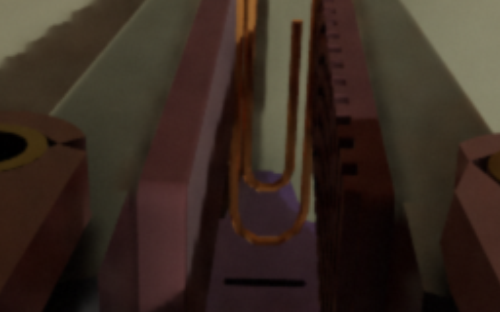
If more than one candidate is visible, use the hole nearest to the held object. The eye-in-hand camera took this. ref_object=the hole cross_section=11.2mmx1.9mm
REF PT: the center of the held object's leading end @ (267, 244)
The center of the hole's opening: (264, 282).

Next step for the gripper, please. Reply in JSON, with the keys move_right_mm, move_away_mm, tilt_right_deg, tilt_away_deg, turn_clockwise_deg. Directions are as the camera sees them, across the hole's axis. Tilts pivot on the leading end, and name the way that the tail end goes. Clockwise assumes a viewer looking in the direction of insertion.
{"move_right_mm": -0.3, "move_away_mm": -0.2, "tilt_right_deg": -1, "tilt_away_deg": 2, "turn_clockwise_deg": 4}
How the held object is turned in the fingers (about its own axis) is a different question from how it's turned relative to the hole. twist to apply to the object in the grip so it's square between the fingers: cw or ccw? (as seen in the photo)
cw
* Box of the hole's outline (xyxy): [222, 277, 306, 287]
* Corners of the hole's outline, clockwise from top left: (222, 277), (306, 280), (306, 287), (222, 285)
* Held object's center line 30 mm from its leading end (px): (276, 25)
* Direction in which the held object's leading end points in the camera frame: [-0.03, 0.91, 0.41]
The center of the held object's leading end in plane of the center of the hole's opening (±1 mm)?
No
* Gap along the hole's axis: 6 mm
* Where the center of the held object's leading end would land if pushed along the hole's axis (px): (266, 282)
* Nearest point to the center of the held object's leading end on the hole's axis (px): (265, 245)
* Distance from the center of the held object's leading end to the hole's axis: 0 mm
